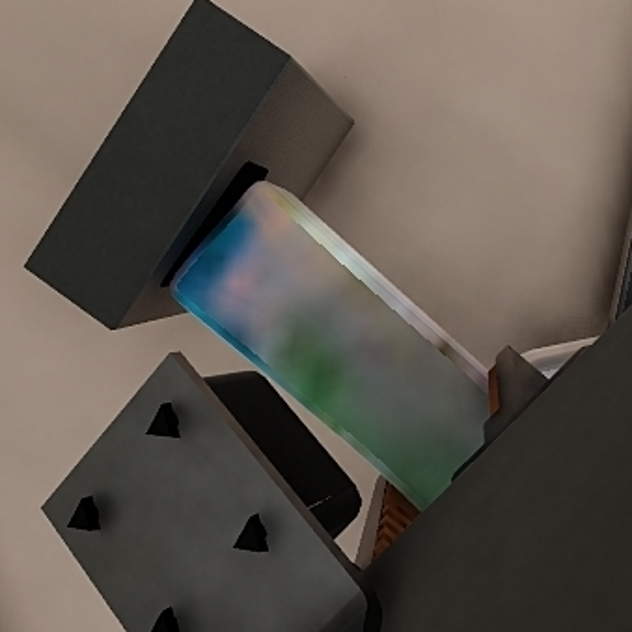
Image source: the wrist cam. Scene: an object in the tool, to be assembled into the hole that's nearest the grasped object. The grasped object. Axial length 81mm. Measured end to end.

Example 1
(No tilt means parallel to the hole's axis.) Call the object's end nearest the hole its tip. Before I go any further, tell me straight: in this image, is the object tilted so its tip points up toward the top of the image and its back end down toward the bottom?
Yes
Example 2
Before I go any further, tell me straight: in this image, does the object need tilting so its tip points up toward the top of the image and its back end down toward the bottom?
No
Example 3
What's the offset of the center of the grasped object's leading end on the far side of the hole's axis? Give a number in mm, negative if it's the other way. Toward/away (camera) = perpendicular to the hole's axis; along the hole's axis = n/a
-2
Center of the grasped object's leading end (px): (223, 231)
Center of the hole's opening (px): (217, 225)
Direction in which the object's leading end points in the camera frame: [-0.76, -0.65, 0.08]
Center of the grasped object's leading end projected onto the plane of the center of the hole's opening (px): (214, 225)
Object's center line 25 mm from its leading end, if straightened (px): (319, 298)
